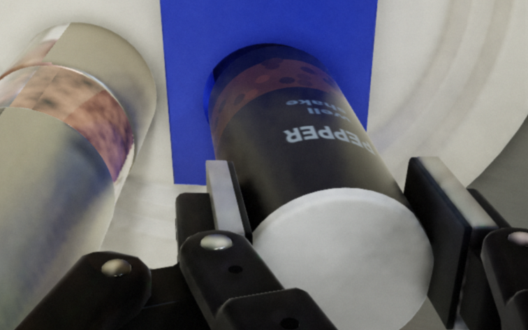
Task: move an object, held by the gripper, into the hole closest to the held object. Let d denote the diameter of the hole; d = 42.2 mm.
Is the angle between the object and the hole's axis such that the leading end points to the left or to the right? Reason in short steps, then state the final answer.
Leading end at [272, 107]
50 mm back along its center line: [303, 189]
If it were straight, that would be at [259, 205]
The difference has a component of 41.2 px to the right
At about 4.1 px/mm, that's 41.2 / 4.1 = 10.0 mm
Its rear end leans asin(10.0 / 50) = 12° that way, so its leading end points to the left
=> Left
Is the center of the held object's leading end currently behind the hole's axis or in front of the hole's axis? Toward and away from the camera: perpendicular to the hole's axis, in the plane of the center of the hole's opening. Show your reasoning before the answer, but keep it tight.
Leading end at [272, 107], hole at [269, 104]
Gap along the axis ≈ 7.4 mm
Pushed straight in, it lands at [274, 95]
Its miss has a component of 9.7 px toward the viewer
Scale that way ≈ 2.8 px/mm
Offset = 9.7 / 2.8 = 3.5 mm
=> In front
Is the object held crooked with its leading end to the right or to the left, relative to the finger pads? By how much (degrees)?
0 deg
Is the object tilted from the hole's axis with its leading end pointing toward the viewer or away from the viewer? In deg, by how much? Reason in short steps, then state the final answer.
Leading end at [272, 107]
50 mm back along its center line: [303, 189]
If it were straight, that would be at [259, 205]
The difference has a component of 18.8 px toward the viewer
At about 3.28 px/mm, that's 18.8 / 3.28 = 5.7 mm
Its rear end leans asin(5.7 / 50) = 7° that way, so its leading end points away from the viewer
=> Away, 7 deg
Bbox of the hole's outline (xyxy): [203, 43, 337, 160]
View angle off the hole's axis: 29 deg
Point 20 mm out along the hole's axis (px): [264, 137]
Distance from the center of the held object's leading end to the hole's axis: 3.7 mm
